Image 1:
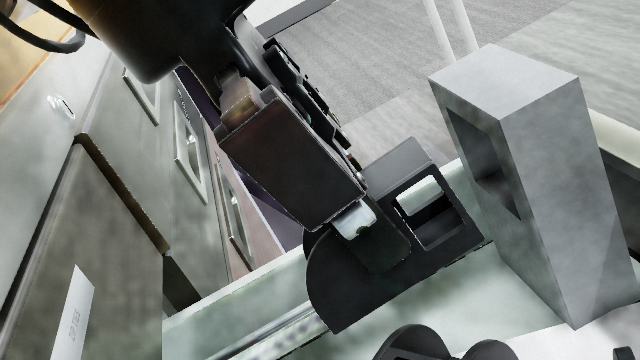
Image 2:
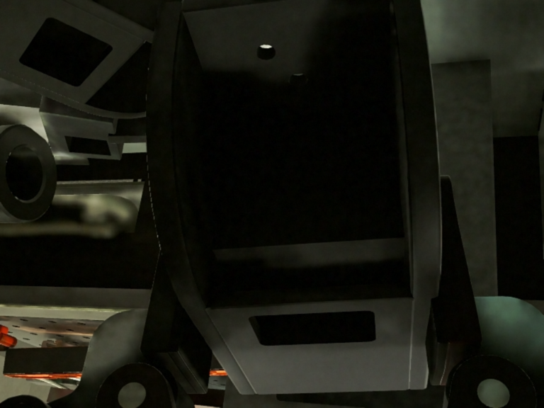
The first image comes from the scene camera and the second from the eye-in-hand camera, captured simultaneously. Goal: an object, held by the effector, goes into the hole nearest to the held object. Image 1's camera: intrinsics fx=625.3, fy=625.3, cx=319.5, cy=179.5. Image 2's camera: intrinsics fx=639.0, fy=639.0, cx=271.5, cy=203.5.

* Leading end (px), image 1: (448, 184)
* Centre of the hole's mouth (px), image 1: (481, 161)
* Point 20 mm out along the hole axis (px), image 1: (445, 181)
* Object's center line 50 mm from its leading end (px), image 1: (359, 242)
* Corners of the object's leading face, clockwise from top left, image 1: (412, 133), (433, 162), (486, 239), (459, 202)
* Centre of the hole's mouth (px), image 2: (364, 319)
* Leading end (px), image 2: (328, 305)
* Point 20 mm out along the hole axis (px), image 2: (352, 300)
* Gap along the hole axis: 21 mm
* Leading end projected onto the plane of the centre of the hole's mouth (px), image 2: (343, 325)
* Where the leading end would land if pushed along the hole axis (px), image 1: (486, 163)

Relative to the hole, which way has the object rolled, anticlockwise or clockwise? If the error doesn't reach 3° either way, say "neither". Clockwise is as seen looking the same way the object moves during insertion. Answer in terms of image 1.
Anticlockwise

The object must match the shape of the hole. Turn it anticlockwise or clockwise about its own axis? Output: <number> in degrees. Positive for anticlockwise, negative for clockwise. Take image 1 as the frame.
-7

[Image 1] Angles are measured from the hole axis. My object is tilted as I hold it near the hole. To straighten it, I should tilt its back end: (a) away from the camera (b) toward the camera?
b

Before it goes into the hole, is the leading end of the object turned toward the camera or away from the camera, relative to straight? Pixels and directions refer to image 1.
toward

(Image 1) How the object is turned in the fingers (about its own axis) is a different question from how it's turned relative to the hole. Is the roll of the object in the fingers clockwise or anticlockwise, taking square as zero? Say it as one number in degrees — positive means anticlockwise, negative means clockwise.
1

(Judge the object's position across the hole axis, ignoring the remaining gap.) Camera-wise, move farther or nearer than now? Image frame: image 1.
Farther

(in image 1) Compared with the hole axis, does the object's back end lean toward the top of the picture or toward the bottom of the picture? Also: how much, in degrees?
Down, 5°

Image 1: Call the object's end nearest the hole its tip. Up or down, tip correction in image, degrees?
Down 5°
